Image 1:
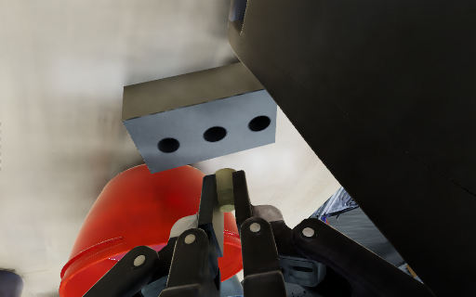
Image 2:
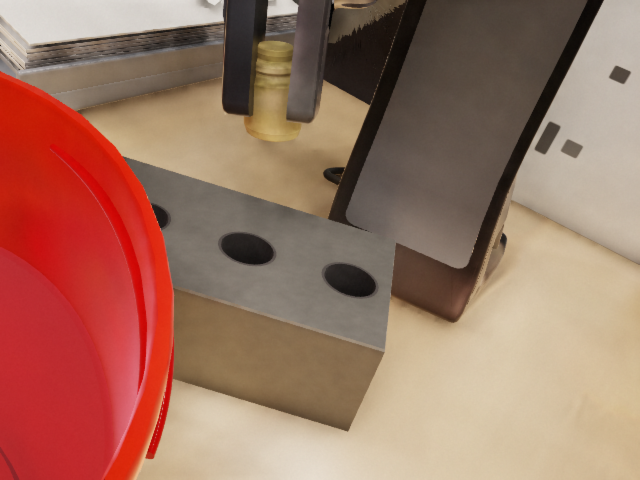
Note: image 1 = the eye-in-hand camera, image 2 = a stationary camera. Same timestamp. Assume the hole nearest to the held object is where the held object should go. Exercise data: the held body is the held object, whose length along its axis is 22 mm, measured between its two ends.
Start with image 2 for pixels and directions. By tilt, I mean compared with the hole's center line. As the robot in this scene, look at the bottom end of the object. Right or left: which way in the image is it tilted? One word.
right
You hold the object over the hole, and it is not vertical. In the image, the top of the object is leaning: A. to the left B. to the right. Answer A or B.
A
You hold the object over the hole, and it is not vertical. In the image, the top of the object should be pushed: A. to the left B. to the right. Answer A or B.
B
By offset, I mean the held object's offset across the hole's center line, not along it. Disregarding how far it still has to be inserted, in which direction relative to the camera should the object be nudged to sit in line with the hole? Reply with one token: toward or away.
toward
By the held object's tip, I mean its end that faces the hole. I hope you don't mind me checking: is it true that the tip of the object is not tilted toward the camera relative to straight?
No
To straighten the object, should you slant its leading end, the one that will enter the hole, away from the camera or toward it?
away
